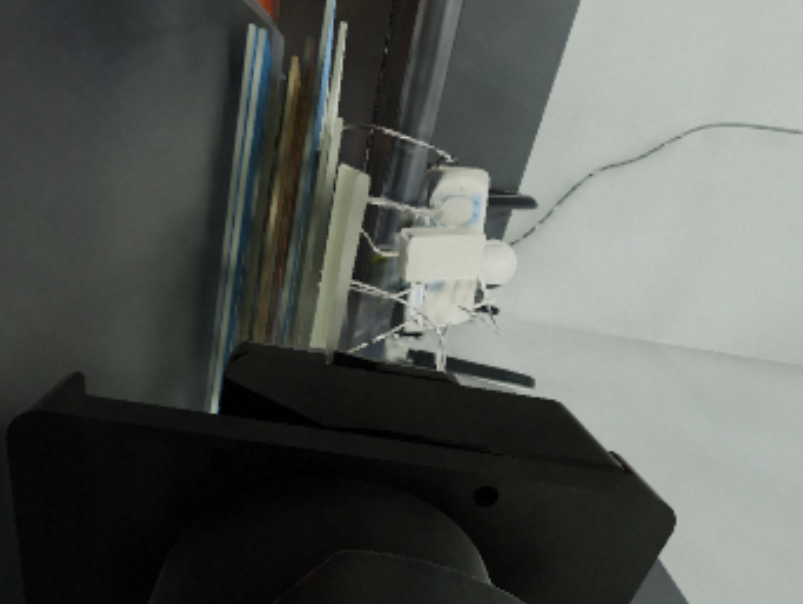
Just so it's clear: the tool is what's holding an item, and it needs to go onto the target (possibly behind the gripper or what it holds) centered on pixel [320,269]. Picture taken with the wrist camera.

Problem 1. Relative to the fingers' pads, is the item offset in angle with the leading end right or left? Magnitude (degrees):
Unclear from this view: somewhere between 127 degrees left and 63 degrees left. I'd look again from closer, or from another side.

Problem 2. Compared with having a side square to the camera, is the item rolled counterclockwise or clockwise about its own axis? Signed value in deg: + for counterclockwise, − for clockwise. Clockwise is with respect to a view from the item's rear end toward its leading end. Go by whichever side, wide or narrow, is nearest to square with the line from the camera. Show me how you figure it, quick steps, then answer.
Across its leading end, its midline runs from (304, 411) to (344, 166)
Square to the camera, that would run from (303, 423) to (342, 170)
So it's rolled about 16° counterclockwise
So: 16

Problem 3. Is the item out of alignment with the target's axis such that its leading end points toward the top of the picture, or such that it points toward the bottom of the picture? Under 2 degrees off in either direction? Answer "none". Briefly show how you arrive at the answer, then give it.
Leading end at (322, 301)
10 mm back along its center line: (340, 304)
If it were straight, that would be at (340, 304)
The difference has a component of 0.1 px toward the top of the picture
At about 1.85 px/mm, that's 0.1 / 1.85 = 0.1 mm
Its rear end leans asin(0.1 / 10) = 1° that way, so its leading end points toward the bottom of the picture
So: none

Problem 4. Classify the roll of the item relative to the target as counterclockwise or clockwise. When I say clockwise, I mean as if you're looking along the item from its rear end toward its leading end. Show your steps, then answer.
Across its leading end, its midline runs from (304, 411) to (344, 166)
Matched to the target, that would run from (303, 424) to (342, 171)
So it's rolled about 17° counterclockwise
So: counterclockwise

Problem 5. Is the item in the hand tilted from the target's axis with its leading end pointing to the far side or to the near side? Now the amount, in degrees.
near side, 1 degree

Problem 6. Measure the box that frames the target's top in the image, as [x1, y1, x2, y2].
[304, 117, 346, 383]

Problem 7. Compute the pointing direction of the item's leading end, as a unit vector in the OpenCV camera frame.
[-0.99, -0.15, -0.05]

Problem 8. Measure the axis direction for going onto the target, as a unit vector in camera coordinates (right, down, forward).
[-0.99, -0.15, -0.04]

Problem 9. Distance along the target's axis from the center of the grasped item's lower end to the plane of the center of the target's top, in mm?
3.8 mm

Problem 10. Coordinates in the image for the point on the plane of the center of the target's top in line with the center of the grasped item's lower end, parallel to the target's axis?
(315, 300)
